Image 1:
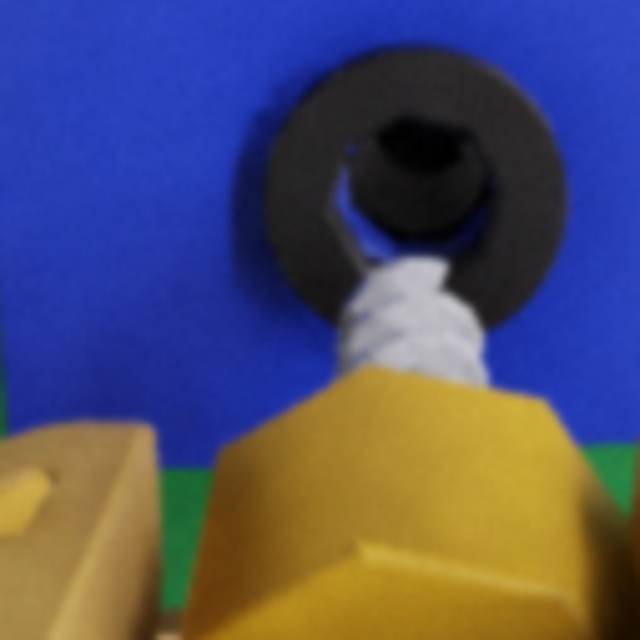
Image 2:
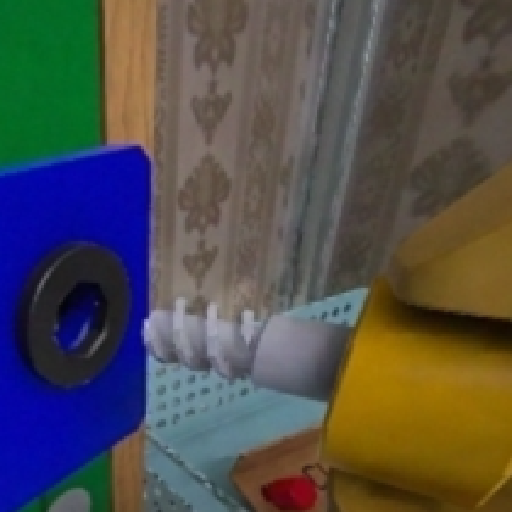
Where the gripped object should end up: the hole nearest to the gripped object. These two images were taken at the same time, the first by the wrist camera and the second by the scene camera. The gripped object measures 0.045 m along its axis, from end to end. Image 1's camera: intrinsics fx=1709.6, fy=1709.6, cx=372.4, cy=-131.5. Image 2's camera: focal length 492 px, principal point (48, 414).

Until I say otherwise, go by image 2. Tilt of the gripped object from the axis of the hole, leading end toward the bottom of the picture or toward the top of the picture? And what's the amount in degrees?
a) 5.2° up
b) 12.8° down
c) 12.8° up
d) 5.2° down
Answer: d

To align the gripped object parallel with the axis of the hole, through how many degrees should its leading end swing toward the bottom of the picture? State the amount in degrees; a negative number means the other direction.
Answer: -5.2

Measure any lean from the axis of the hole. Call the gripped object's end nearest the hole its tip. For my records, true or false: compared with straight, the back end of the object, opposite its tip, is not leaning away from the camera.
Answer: False

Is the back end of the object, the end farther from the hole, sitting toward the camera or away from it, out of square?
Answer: Away from it

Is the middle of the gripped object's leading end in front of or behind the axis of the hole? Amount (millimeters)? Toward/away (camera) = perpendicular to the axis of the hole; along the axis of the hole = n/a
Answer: 5.5 mm behind
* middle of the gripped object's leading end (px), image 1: (409, 312)
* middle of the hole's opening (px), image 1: (415, 201)
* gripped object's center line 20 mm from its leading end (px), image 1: (410, 474)
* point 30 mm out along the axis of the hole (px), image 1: (416, 321)
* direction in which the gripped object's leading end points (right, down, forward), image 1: [0.02, -0.25, 0.97]
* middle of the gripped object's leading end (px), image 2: (152, 326)
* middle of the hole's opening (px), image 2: (84, 320)
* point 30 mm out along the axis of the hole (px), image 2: (253, 377)
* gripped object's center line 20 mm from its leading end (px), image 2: (283, 353)
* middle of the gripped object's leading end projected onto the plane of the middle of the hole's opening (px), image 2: (108, 313)
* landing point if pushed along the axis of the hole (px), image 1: (409, 276)
